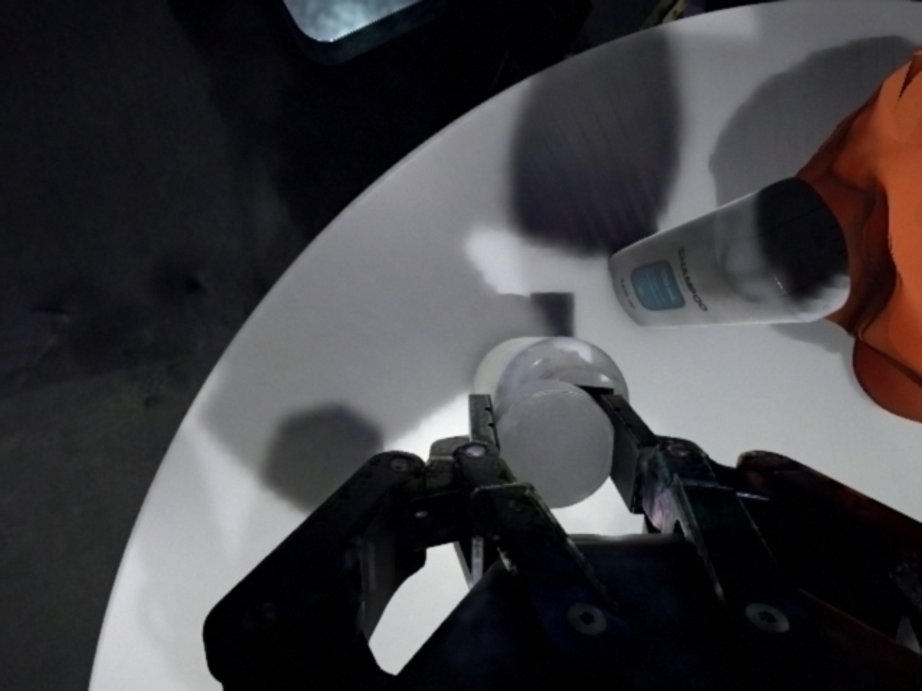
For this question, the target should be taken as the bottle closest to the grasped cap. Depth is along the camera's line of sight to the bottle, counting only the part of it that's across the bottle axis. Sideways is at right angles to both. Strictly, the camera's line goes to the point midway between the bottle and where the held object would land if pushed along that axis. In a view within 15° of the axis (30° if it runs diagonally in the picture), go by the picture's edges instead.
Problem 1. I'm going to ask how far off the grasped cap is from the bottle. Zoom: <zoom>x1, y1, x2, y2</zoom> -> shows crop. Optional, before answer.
<zoom>400, 310, 670, 580</zoom>
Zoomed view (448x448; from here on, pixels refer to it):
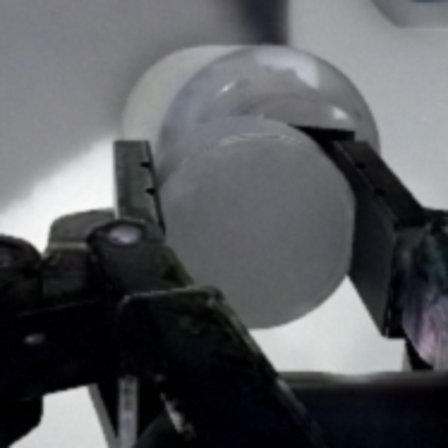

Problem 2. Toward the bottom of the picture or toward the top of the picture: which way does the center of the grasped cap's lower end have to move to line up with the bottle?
up

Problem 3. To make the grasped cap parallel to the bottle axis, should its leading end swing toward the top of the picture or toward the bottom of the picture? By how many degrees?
down, 13 deg

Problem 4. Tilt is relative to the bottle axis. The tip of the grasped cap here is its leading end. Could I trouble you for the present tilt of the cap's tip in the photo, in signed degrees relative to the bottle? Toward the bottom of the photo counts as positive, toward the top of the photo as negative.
-13°

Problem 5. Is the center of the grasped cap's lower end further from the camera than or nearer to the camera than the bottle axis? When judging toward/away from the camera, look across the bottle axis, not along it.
nearer

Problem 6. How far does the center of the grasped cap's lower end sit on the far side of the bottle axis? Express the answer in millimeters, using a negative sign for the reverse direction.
-12.3

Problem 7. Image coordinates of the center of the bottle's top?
(304, 174)

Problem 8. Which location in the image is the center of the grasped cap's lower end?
(238, 200)

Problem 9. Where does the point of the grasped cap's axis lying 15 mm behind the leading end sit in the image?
(252, 232)

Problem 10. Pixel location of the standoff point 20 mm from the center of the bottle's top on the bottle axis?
(340, 191)

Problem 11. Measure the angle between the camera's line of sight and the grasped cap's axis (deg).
25 deg

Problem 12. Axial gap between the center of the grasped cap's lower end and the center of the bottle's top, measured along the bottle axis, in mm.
6.7 mm

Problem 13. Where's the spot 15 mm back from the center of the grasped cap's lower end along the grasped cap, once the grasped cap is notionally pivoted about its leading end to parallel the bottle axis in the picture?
(260, 215)

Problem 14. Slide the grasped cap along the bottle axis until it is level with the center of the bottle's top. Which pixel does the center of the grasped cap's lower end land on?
(229, 195)

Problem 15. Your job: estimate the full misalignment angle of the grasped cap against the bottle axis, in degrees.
13 deg
